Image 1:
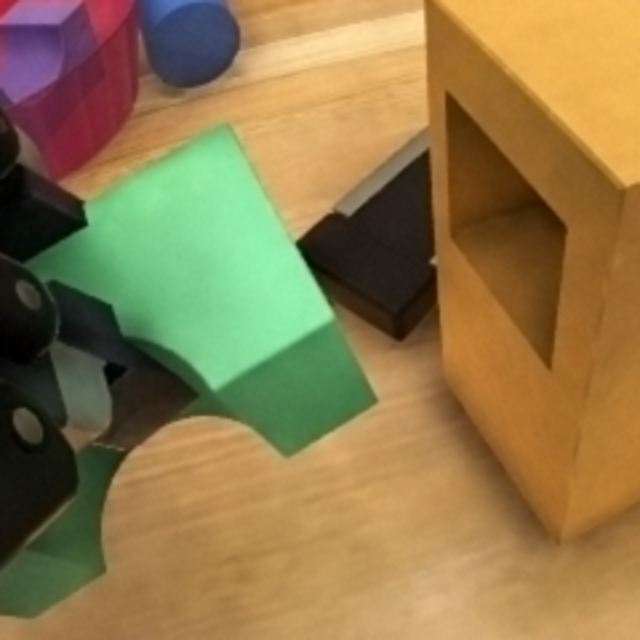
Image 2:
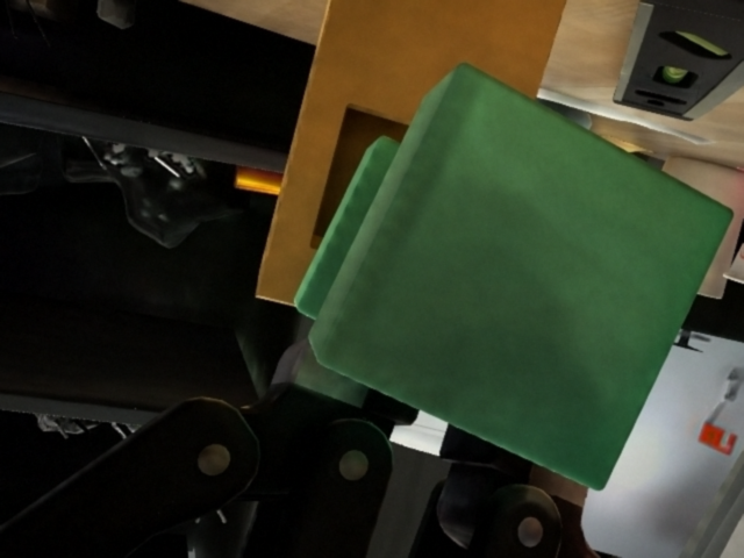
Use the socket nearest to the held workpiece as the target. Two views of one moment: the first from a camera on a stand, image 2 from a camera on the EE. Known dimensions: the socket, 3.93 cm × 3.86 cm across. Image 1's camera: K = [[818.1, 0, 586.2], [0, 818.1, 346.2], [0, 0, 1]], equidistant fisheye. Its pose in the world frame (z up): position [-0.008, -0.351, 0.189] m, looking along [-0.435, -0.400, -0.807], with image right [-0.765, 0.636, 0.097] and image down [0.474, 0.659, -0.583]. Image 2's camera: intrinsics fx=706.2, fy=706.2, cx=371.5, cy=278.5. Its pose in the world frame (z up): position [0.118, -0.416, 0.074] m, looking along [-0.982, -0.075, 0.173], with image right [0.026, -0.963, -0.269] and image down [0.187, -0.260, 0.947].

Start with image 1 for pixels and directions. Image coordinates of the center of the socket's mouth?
(498, 232)
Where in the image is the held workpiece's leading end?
(305, 268)
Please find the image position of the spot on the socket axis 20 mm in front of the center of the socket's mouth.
(396, 275)
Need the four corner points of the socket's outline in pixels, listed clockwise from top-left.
(445, 87), (567, 226), (551, 373), (449, 237)
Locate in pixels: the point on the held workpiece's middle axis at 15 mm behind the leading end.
(222, 317)
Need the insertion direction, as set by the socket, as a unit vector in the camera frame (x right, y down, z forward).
[0.82, -0.41, 0.39]
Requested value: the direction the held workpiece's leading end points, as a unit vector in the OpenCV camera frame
[0.82, -0.50, 0.27]
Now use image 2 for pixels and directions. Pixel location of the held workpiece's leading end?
(407, 262)
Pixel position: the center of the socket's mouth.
(400, 196)
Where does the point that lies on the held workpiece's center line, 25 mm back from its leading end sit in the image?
(435, 266)
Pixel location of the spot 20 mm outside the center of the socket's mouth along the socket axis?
(413, 204)
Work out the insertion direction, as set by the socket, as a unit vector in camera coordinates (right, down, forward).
[-0.12, -0.21, 0.97]
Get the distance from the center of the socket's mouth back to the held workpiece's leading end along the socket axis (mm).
35.2 mm
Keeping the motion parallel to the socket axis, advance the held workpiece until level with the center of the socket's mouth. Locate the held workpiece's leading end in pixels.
(385, 237)
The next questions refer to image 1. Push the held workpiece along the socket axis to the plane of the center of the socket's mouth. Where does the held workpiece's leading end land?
(502, 188)
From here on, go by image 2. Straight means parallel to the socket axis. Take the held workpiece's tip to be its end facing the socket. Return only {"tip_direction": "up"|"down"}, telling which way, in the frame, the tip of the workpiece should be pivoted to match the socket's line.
{"tip_direction": "up"}
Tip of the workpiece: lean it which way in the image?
Right
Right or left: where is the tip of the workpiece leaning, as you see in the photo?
left
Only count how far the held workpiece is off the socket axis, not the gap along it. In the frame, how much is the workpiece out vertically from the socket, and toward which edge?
10.8 mm, toward the bottom edge
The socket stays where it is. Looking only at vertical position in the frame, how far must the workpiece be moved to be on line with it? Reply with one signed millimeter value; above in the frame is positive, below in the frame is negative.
+10.8 mm
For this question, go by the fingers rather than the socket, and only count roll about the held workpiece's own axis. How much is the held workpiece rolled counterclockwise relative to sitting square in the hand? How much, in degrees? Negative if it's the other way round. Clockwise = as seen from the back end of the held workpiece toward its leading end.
-2
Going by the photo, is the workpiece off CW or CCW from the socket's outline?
It's off 12° CW.
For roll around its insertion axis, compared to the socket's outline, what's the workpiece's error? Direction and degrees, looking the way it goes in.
Clockwise 12°
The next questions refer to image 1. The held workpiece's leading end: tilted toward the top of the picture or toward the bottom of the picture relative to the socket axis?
Up
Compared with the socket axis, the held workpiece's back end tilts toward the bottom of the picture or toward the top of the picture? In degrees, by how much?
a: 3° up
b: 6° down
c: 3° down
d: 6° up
b
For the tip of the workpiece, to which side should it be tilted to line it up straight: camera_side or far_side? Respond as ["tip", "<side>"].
["tip", "far_side"]
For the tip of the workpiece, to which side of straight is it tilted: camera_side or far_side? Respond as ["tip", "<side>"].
["tip", "camera_side"]
